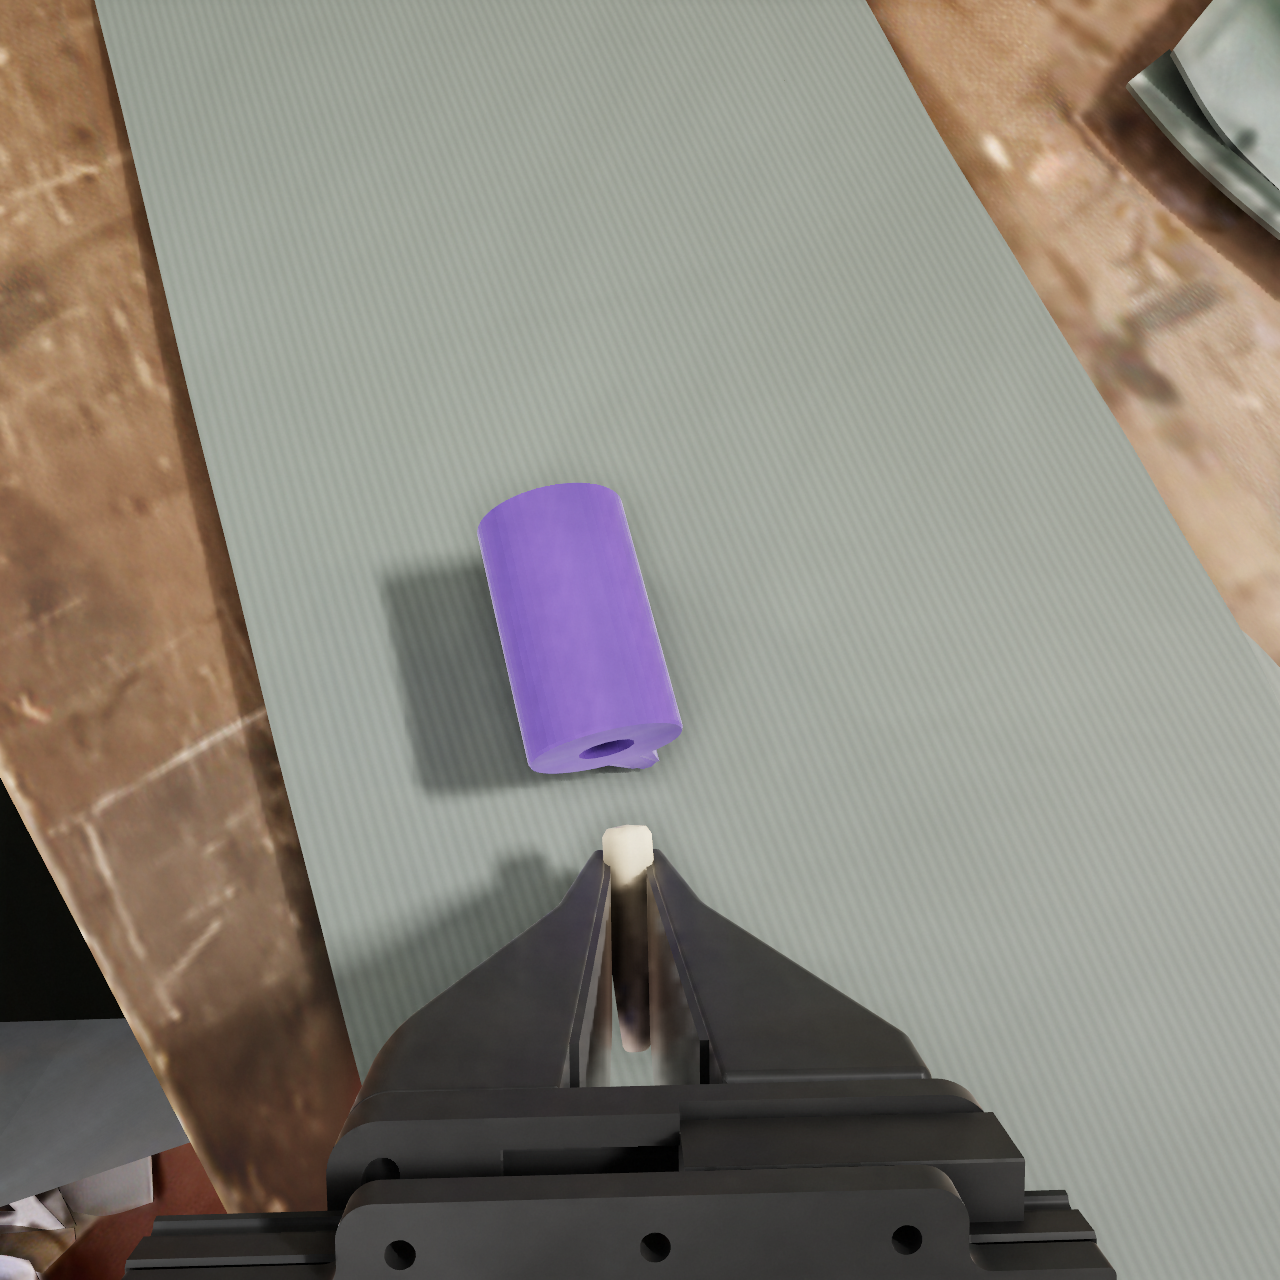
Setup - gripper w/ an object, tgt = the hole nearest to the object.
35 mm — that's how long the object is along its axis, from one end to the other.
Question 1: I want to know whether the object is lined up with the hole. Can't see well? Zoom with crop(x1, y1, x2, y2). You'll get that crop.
crop(420, 630, 850, 1060)
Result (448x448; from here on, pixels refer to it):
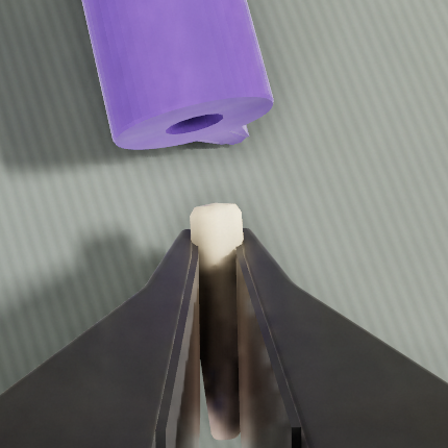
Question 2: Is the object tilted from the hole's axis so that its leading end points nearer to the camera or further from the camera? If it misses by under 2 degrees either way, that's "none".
nearer
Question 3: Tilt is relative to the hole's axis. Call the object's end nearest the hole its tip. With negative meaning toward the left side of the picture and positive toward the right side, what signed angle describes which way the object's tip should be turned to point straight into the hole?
-10.2°
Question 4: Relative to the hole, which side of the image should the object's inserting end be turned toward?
Left
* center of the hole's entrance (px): [194, 124]
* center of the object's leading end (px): [214, 202]
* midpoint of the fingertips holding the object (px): [219, 265]
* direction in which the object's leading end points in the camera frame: [-0.07, -0.97, 0.22]
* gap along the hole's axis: 13.2 mm
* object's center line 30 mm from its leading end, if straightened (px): [263, 397]
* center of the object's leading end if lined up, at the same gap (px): [214, 203]
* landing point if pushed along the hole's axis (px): [195, 123]
